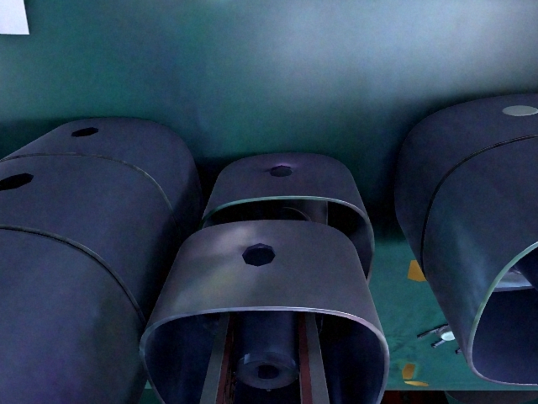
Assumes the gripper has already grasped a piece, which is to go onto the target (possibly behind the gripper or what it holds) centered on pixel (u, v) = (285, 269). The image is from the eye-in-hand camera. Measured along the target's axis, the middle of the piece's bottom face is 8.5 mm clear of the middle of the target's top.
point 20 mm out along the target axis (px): [285, 304]
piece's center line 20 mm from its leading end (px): [268, 328]
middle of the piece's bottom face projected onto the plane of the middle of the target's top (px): [270, 276]
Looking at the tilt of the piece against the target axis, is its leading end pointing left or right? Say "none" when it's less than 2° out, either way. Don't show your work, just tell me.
none
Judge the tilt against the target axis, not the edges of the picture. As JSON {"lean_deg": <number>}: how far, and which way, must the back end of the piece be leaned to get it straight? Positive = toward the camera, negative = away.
{"lean_deg": -2}
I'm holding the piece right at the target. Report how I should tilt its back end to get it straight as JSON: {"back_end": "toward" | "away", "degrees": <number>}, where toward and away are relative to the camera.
{"back_end": "away", "degrees": 2}
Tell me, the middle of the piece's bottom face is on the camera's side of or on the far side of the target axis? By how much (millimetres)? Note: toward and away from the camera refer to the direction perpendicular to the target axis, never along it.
5 mm to the far side
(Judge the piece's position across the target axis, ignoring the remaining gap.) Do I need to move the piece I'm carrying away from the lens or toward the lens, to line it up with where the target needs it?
I need to move it toward the lens.
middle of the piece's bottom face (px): [269, 290]
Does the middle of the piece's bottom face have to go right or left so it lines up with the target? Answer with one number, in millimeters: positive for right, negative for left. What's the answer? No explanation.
+7
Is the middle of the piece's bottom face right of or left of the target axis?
left
